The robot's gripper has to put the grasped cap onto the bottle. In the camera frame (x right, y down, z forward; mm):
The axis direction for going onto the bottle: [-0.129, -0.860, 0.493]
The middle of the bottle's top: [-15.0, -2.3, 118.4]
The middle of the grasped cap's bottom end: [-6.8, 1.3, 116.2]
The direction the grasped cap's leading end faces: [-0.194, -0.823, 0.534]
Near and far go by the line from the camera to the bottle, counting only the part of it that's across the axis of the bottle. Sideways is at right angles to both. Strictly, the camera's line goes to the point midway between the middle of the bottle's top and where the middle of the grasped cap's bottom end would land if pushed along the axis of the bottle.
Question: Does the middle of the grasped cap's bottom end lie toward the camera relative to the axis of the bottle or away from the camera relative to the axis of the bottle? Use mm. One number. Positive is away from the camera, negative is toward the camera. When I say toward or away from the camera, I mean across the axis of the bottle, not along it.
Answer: 0

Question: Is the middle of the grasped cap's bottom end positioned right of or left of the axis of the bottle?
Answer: right

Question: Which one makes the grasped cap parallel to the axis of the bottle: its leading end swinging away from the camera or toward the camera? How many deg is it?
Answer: toward, 3°

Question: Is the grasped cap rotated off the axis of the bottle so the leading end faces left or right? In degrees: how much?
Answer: left, 4°
